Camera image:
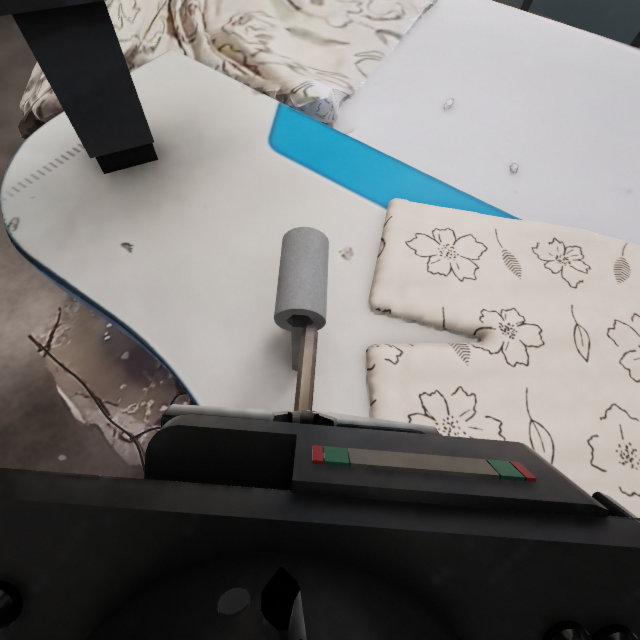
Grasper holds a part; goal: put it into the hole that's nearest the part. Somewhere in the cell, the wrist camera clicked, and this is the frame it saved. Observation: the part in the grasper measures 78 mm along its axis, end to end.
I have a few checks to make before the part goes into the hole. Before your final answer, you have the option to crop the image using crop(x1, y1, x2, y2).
crop(250, 290, 350, 390)
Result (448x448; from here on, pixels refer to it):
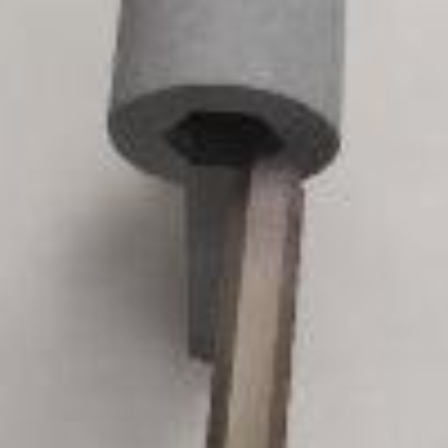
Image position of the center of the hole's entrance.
(224, 140)
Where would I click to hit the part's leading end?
(270, 168)
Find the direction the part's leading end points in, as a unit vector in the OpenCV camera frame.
[0.07, -0.87, 0.49]
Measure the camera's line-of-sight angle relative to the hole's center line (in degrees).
62 degrees
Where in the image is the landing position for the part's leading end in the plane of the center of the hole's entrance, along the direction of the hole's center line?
(271, 155)
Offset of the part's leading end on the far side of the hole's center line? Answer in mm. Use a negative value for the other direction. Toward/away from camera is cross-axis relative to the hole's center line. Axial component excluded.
2
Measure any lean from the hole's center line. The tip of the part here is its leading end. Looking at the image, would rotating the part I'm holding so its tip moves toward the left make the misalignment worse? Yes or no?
No
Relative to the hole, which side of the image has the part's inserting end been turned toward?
Right
